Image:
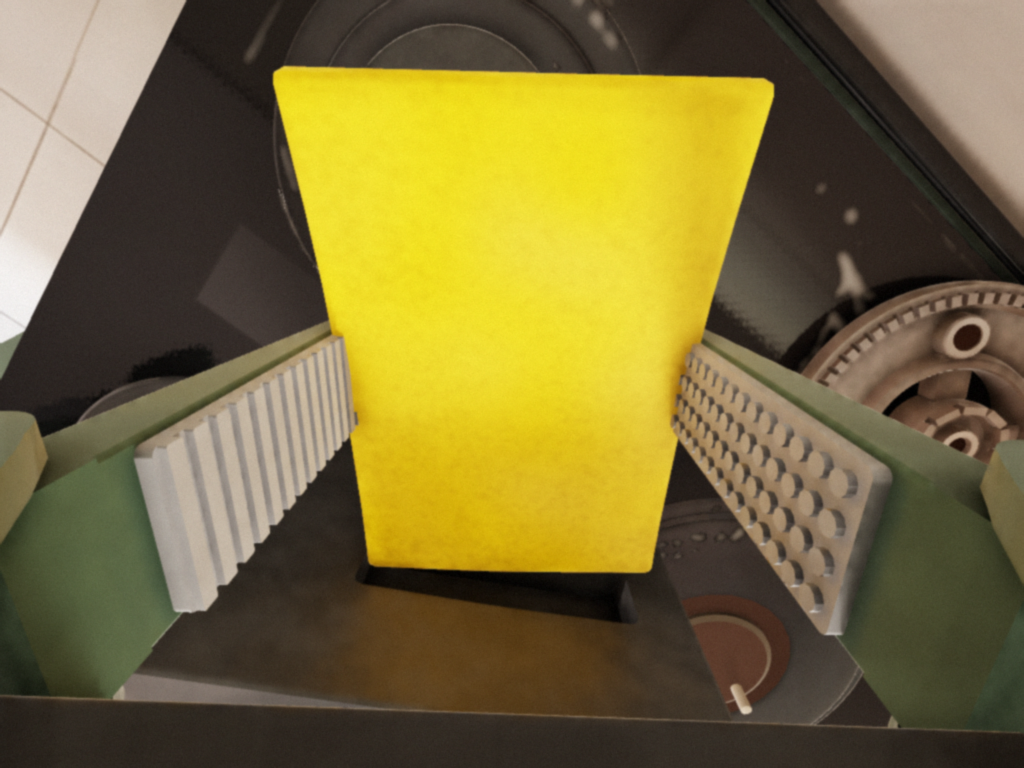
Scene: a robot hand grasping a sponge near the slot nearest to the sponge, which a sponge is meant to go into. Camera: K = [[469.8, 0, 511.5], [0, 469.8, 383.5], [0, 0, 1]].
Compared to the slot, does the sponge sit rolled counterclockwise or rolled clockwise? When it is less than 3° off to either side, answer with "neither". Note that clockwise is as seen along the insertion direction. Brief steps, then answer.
Across its leading end, its midline runs from [376, 542] to [643, 549]
Matched to the slot, that would run from [377, 540] to [644, 551]
So it's rolled about 1° counterclockwise
Answer: neither
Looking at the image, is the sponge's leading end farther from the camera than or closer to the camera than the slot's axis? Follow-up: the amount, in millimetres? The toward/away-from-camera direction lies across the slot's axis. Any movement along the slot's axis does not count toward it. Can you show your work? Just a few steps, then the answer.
Leading end at [510, 545], slot at [499, 578]
Gap along the axis ≈ 10.0 mm
Pushed straight in, it lands at [504, 572]
Its miss has a component of 6.6 px farther from the camera
Scale that way ≈ 2.29 px/mm
Offset = 6.6 / 2.29 = 2.9 mm
Answer: 2.9 mm farther
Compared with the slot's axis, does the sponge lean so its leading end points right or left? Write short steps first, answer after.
Leading end at [510, 545]
50 mm back along its center line: [514, 405]
If it were straight, that would be at [542, 390]
The difference has a component of 23.7 px left
At about 3.9 px/mm, that's 23.7 / 3.9 = 6.1 mm
Its tail end leans asin(6.1 / 50) = 7° that way, so its leading end points right
Answer: Right
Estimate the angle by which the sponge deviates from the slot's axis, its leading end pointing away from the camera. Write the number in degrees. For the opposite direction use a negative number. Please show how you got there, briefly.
If it were straight, the sponge would be seen about 53° from end-on
It's seen about 41° from end-on
Its tail end leans 53 - 41 = 12° closer to the camera, so its leading end points farther from the camera
Answer: 12
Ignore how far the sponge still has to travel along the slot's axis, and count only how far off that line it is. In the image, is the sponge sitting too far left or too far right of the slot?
Right
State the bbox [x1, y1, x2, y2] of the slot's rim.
[351, 535, 641, 627]
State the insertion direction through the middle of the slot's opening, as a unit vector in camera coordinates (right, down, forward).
[-0.17, 0.94, 0.31]
